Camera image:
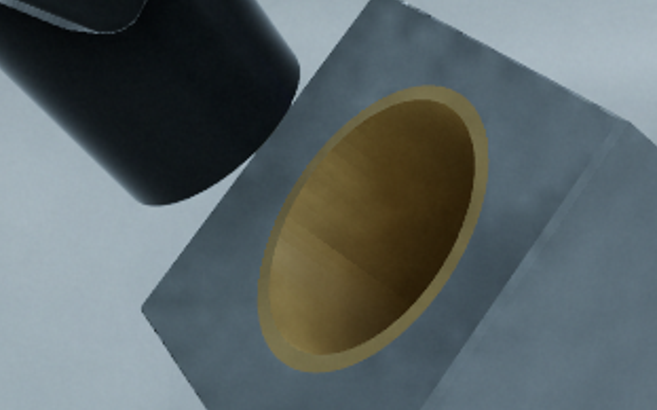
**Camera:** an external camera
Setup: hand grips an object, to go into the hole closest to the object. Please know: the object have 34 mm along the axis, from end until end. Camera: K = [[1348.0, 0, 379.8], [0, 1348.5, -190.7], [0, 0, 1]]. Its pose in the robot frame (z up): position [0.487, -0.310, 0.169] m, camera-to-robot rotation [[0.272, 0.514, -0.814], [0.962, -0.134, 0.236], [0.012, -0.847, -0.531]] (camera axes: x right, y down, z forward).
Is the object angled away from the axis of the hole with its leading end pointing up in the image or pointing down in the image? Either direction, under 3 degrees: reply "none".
down
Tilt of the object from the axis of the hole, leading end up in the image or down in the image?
down
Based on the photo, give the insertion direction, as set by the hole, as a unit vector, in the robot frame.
[0.14, 0.65, -0.75]
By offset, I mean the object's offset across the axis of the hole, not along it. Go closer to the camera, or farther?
Closer.
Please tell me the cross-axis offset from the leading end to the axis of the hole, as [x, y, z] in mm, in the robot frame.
[3.5, 1.9, 2.3]
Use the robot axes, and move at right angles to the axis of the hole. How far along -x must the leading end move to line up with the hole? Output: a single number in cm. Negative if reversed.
-0.3
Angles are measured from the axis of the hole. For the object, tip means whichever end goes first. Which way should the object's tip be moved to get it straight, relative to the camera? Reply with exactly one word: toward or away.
away
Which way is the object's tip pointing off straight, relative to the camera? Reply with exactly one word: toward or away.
toward
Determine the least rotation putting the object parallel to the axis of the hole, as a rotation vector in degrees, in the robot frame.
[9, 4, 6]
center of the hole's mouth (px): (368, 220)
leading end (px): (217, 126)
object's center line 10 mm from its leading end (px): (141, 38)
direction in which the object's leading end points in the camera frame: [0.55, 0.76, 0.35]
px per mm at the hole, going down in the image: 12.6
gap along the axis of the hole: 1.4 cm
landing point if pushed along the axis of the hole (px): (335, 212)
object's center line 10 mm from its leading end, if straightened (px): (124, 59)
